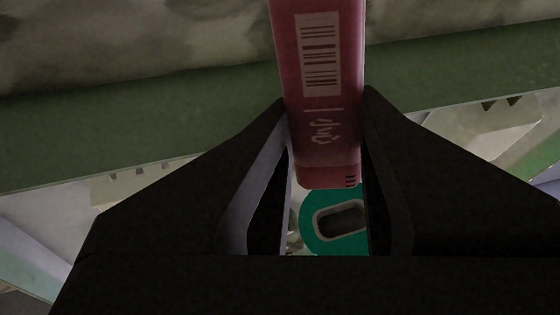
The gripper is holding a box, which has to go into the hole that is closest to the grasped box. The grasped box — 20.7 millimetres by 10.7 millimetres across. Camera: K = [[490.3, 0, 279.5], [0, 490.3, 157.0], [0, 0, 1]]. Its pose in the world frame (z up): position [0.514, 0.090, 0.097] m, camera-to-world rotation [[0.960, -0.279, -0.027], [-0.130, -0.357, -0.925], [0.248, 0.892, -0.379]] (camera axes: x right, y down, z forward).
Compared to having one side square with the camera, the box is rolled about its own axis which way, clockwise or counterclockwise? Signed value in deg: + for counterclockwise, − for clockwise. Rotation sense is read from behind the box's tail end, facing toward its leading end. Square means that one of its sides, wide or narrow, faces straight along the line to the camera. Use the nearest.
-2.0
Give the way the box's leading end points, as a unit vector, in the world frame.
[-0.07, -0.96, 0.26]
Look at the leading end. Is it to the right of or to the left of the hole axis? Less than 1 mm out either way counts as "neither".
Left
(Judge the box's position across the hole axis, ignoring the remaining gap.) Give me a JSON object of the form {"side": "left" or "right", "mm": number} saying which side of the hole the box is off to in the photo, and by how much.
{"side": "left", "mm": 3.2}
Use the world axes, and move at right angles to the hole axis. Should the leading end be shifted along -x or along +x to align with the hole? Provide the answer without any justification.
+x
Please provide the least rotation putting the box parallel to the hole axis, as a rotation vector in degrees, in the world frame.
[15, 0, 4]
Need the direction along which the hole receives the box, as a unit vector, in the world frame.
[0.00, -1.00, 0.00]
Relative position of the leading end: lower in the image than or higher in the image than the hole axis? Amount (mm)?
Lower, 6.0 mm
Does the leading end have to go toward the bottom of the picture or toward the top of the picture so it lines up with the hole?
Up
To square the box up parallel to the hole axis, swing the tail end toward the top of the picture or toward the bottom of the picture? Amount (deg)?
Down, 15.5°
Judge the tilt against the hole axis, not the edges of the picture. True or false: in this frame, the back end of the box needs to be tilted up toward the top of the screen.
False
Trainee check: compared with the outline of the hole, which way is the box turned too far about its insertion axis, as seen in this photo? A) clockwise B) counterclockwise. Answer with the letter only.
A
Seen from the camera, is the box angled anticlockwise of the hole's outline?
No
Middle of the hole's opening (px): (341,219)
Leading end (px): (329,178)
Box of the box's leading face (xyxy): [299, 166, 359, 191]
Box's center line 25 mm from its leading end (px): (325,129)
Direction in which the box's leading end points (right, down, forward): [0.12, 0.59, 0.80]
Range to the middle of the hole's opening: 23.6 cm
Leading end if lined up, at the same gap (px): (338,160)
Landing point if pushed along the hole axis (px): (335,232)
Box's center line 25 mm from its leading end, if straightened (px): (325,150)
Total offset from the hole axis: 6.8 mm
